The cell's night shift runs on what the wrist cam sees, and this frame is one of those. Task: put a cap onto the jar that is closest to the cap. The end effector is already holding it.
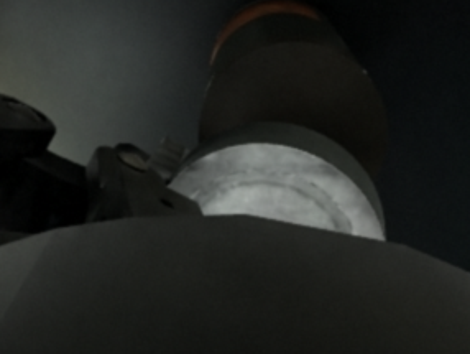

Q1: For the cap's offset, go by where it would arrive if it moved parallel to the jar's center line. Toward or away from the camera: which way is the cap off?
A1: Away from the camera
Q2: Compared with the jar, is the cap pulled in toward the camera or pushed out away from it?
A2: Pushed out
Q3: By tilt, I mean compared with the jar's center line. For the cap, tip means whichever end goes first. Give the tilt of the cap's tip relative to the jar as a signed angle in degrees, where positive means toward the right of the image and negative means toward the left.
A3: +7°
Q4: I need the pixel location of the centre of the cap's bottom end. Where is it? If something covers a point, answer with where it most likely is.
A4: [269, 229]
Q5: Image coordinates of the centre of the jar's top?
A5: [292, 136]
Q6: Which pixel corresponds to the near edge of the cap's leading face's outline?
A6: [257, 121]
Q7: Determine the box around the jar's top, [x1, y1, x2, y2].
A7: [198, 41, 388, 225]
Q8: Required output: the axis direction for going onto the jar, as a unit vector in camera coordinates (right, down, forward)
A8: [0.04, -0.25, 0.97]
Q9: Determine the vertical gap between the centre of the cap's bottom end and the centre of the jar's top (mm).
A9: 32
